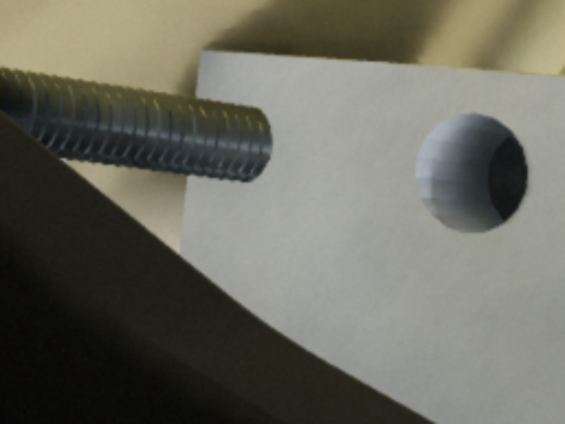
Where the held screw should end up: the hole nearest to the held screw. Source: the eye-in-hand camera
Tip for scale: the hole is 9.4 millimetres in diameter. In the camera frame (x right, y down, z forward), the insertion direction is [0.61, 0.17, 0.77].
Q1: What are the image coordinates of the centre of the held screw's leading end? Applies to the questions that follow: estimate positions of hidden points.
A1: (253, 145)

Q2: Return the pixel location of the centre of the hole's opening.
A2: (470, 172)

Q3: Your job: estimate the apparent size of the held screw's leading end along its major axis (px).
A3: 76

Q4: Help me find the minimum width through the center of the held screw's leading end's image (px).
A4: 48

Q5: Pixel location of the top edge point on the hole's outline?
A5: (476, 112)

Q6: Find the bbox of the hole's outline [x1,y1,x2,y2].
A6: [416, 112, 527, 233]

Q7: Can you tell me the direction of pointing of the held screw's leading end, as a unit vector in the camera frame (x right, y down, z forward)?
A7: [0.83, 0.18, 0.53]

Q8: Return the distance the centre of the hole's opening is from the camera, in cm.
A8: 13.2 cm

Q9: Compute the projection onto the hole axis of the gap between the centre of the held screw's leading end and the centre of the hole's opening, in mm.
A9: 29

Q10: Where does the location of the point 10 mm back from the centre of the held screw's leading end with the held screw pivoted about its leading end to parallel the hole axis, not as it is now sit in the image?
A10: (165, 134)

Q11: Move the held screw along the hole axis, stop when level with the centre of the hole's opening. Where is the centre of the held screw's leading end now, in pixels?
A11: (446, 168)

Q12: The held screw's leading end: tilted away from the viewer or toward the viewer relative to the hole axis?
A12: toward

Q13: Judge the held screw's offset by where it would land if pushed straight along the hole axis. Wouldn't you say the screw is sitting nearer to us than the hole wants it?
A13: No

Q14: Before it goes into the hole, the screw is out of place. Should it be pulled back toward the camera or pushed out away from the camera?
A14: Pulled back
